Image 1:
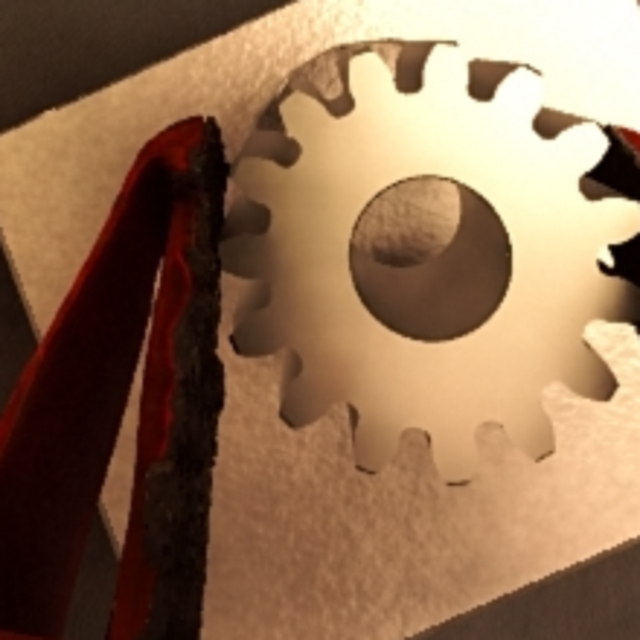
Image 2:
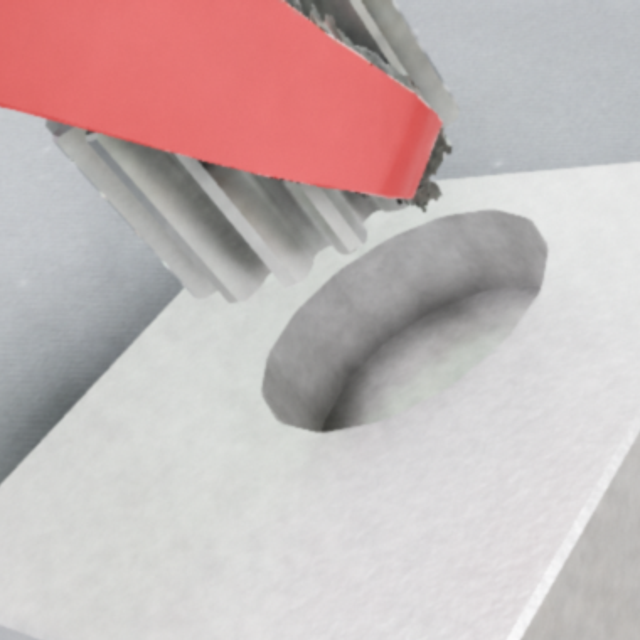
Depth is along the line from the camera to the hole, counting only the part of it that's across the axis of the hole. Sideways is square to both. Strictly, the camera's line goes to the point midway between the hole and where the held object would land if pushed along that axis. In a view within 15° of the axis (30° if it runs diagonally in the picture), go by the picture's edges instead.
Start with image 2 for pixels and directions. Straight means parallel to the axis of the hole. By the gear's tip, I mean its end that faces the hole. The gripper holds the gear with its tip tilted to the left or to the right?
The tip is tilted to the right.

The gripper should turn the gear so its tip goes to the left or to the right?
So the tip goes to the left.

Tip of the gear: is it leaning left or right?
Right.

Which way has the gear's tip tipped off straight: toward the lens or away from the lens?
Away from the lens, by 2°.

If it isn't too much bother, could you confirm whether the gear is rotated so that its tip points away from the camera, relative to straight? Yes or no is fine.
Yes

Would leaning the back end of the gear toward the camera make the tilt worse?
Yes
